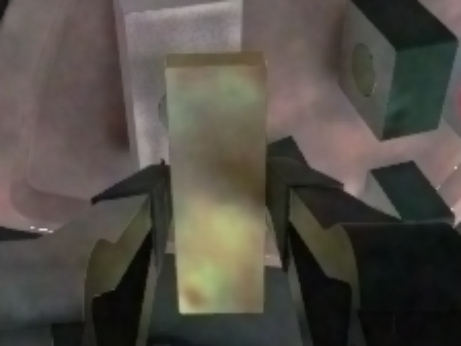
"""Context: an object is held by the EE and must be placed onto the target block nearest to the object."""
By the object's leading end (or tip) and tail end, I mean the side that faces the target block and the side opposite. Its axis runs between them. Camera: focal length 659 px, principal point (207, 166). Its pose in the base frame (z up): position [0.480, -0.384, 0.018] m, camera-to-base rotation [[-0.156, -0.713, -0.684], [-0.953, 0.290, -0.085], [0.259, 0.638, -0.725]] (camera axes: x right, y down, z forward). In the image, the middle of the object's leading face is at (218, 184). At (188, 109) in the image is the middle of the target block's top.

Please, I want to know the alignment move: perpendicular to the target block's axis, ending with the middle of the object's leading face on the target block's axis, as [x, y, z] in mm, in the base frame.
[-0.3, -0.1, 0.0]
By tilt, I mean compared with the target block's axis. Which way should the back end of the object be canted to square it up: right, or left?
It should be canted right.
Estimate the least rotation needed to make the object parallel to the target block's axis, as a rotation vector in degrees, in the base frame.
[13, -15, 0]
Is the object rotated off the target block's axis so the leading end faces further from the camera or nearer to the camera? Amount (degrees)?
Further, 17°
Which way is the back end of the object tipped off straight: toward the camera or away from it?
The back end is tipped toward the camera.
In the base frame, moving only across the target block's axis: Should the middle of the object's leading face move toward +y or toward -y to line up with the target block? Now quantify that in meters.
-y, 0.0001 m
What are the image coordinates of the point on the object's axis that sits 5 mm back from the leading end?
(218, 193)
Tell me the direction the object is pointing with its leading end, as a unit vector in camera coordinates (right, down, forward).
[0.01, -0.48, 0.88]
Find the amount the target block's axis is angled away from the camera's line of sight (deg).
38°
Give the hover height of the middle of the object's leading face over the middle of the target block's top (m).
0.0359 m
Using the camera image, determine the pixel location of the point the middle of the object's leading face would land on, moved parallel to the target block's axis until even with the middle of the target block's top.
(187, 108)
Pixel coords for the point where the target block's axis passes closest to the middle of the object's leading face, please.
(219, 184)
